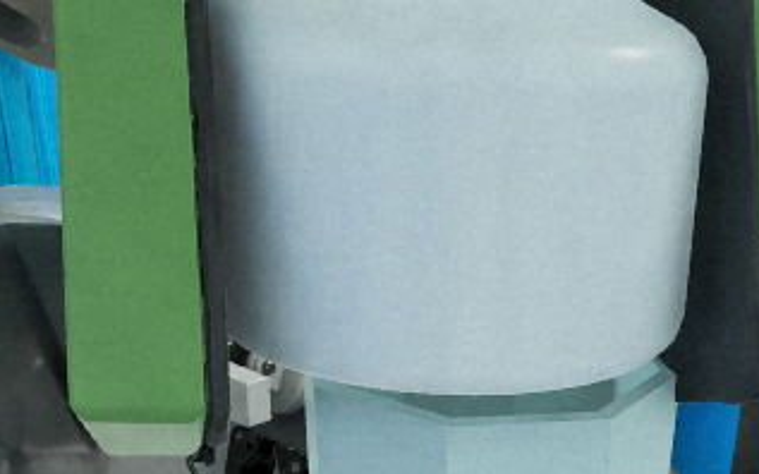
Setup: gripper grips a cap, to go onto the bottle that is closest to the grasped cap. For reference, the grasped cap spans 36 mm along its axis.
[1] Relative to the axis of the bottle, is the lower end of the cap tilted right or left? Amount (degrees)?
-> left, 1°

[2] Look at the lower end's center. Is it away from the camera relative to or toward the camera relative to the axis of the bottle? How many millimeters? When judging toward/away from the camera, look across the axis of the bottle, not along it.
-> toward, 1 mm

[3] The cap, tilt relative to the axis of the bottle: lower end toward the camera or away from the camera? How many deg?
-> 0°

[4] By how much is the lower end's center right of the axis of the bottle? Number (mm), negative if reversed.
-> -3

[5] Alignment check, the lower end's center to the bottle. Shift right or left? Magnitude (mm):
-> right, 3 mm

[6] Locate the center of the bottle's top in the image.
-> [488, 350]

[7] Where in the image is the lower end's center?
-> [448, 316]

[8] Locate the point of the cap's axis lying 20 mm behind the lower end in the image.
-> [454, 22]

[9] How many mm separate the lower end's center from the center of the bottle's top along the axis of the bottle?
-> 3 mm

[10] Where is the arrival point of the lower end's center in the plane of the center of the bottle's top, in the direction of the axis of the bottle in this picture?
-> [447, 351]
